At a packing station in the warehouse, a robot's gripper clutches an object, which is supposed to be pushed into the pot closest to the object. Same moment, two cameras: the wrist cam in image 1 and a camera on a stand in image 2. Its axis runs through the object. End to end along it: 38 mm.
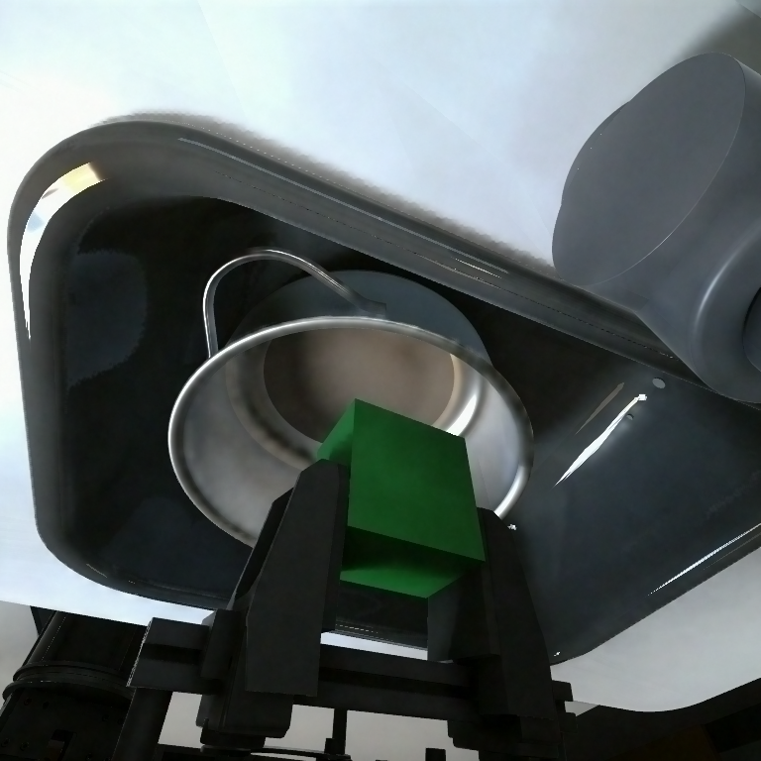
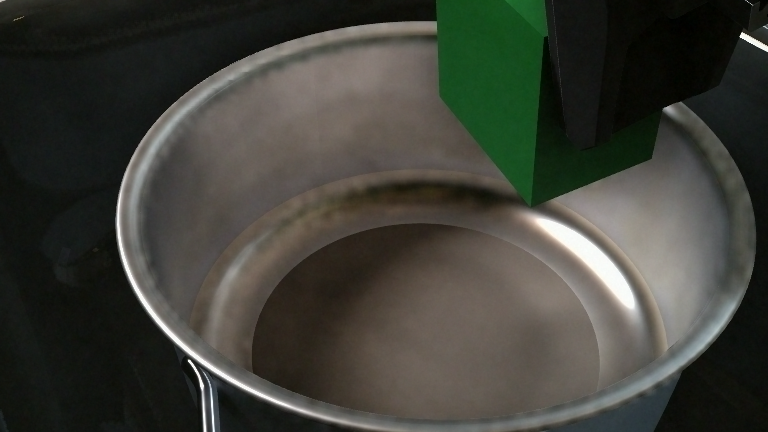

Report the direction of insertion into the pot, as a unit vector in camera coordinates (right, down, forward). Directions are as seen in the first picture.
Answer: [0.01, -0.60, 0.80]
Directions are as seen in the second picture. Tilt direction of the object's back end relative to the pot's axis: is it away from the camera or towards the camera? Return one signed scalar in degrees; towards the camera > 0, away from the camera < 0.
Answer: +6
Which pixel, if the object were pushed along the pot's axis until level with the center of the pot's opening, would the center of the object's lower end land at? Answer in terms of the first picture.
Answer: (389, 432)
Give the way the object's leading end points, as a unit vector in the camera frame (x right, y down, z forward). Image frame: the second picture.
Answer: [0.08, 0.67, 0.73]
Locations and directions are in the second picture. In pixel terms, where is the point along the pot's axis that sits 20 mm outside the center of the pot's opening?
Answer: (434, 84)
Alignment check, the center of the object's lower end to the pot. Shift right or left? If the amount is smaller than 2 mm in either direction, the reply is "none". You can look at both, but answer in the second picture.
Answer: left
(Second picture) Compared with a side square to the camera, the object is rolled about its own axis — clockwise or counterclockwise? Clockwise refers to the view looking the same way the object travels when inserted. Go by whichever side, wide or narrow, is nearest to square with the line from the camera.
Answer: counterclockwise
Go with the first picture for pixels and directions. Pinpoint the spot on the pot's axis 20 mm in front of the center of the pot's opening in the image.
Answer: (348, 525)
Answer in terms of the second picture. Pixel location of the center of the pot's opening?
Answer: (431, 170)
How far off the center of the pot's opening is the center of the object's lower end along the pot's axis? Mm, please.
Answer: 5.0 mm
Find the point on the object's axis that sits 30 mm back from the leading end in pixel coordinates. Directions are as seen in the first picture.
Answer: (391, 537)
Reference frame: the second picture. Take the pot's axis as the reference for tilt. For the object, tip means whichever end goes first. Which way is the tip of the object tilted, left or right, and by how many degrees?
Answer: Right, 3 degrees
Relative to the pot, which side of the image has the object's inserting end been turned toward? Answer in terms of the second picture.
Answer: Right
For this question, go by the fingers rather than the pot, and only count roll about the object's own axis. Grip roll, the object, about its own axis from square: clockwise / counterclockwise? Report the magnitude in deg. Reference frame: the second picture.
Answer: 0 degrees
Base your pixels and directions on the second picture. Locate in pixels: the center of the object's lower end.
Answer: (540, 126)
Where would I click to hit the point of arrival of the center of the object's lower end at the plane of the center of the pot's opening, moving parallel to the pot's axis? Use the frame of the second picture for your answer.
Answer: (537, 146)
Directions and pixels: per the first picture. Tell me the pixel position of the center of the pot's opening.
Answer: (351, 474)
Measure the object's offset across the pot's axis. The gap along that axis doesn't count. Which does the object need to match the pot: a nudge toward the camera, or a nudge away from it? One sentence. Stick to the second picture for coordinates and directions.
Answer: It needs a nudge toward the camera.
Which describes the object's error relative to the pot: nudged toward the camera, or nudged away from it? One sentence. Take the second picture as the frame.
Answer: It's nudged away from the camera.
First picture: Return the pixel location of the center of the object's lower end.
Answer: (390, 444)
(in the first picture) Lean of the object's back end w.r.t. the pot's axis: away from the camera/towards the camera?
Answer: away
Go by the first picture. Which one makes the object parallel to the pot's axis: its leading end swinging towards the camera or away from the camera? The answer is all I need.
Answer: away
